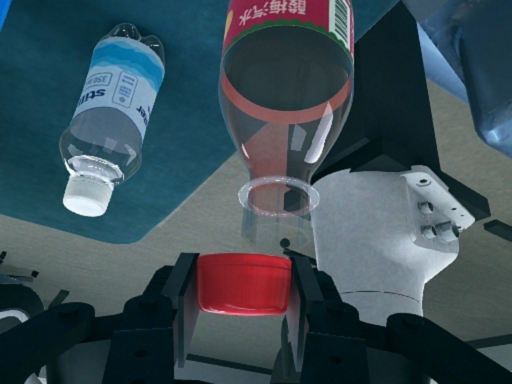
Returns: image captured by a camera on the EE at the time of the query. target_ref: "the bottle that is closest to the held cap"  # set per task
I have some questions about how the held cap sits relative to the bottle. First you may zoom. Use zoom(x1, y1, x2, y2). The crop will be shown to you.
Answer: zoom(110, 144, 350, 384)
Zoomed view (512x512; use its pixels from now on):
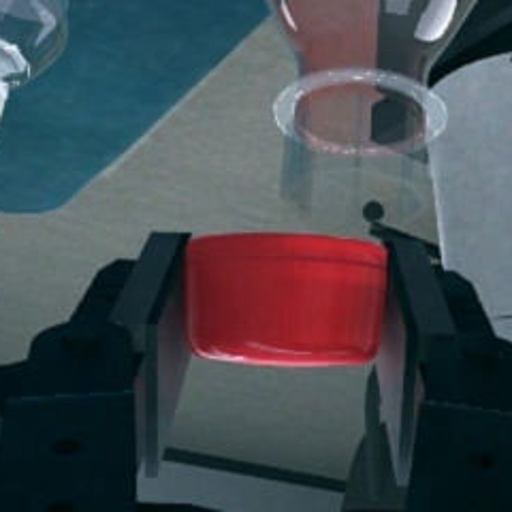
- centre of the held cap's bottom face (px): (287, 245)
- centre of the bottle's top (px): (355, 201)
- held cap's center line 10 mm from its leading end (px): (284, 309)
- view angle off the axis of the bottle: 65 degrees
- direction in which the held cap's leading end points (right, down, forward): [0.03, -0.96, 0.27]
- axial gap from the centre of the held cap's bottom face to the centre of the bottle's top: 13 mm
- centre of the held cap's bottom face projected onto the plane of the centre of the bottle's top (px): (294, 174)
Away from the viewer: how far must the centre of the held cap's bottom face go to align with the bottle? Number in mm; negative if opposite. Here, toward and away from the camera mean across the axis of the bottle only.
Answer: 9
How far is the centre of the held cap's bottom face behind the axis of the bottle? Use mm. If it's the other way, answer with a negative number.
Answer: -9
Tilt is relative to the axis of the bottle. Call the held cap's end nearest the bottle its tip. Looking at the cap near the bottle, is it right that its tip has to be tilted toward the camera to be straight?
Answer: No
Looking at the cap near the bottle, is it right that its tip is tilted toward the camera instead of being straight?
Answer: Yes
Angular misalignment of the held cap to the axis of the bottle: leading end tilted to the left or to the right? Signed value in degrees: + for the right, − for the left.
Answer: -3
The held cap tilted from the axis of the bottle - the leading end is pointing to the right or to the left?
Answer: left
